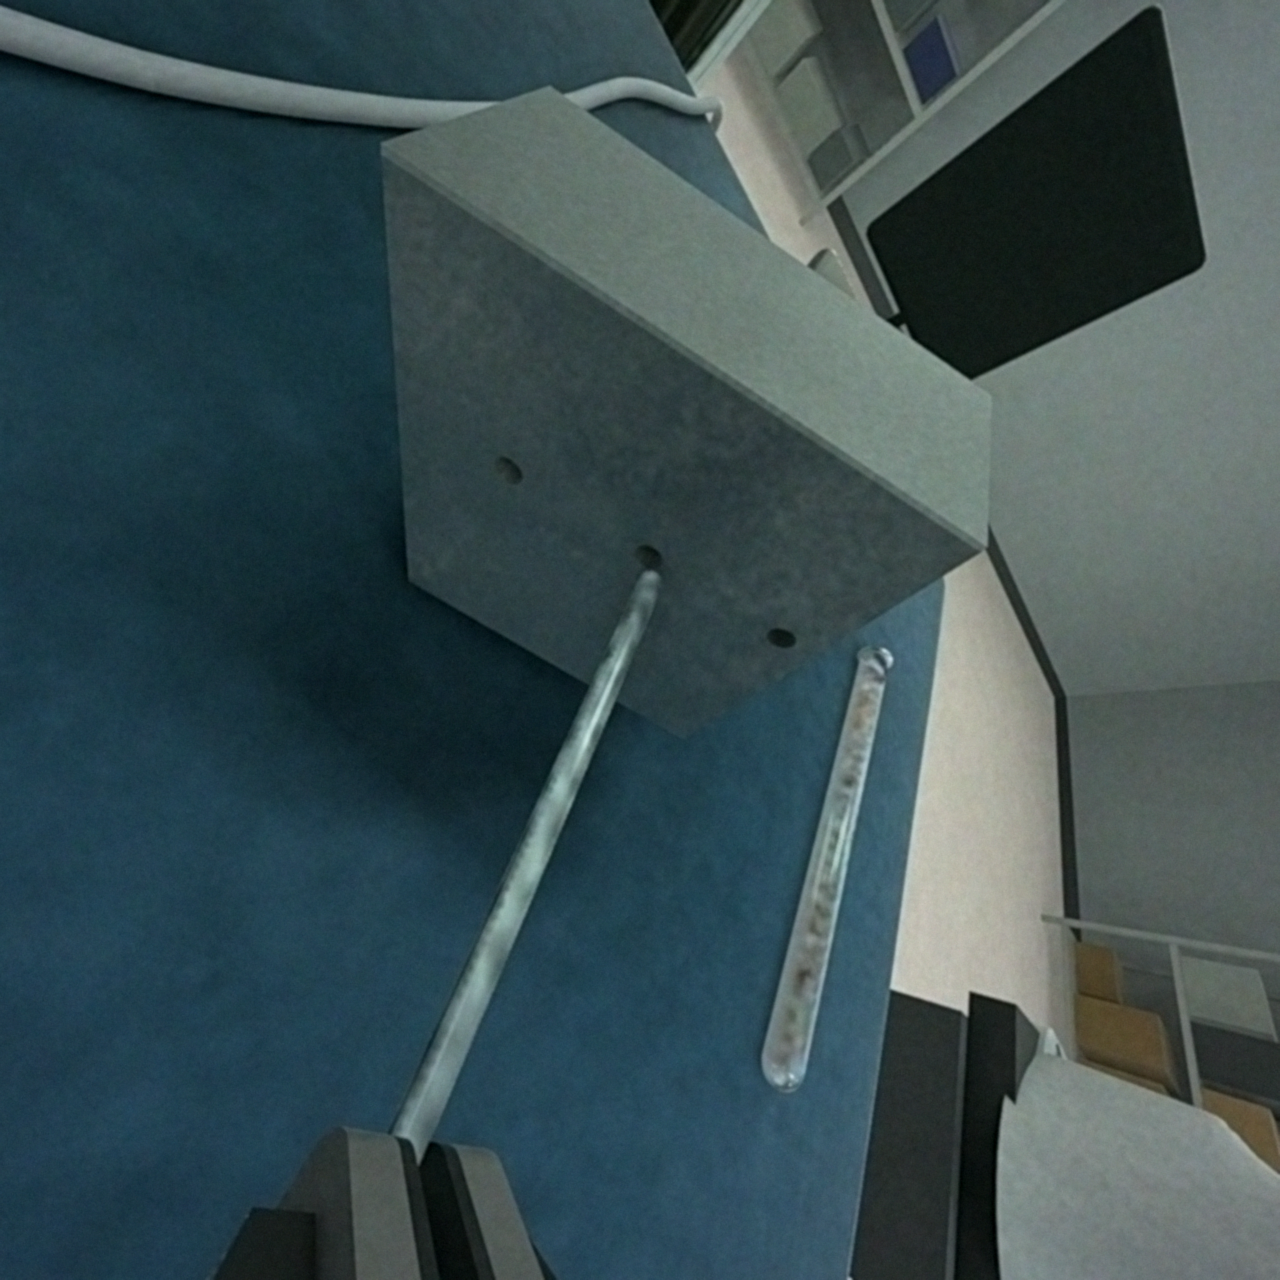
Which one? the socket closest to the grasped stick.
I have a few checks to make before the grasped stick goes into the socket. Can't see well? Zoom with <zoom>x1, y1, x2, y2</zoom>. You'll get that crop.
<zoom>560, 510, 740, 690</zoom>
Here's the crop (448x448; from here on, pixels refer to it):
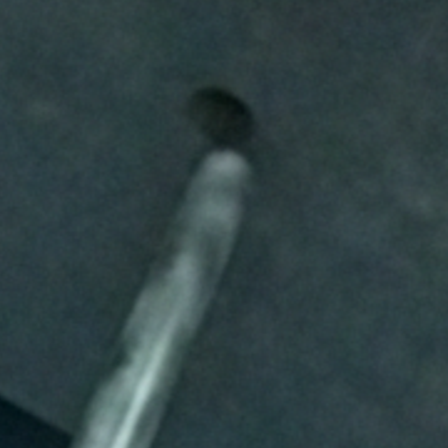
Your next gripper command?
Swing the grasped stick's tail end 3.9° left, pivoting on its leading end. Shift the grasped stick 2.4 mm left and 1.4 mm toward the camera. Then push it straight in.
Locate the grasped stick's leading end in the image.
(232, 165)
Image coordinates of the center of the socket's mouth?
(221, 117)
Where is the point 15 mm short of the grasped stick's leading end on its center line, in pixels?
(161, 329)
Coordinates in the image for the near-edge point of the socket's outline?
(233, 93)
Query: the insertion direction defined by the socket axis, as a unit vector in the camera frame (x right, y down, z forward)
[0.39, -0.75, 0.54]
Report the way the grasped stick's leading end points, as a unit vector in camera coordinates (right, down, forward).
[0.33, -0.79, 0.52]
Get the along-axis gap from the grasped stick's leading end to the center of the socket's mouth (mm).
2.3 mm
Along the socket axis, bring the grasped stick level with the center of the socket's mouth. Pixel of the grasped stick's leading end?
(244, 144)
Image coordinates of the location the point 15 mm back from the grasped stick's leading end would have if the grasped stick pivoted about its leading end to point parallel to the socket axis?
(148, 321)
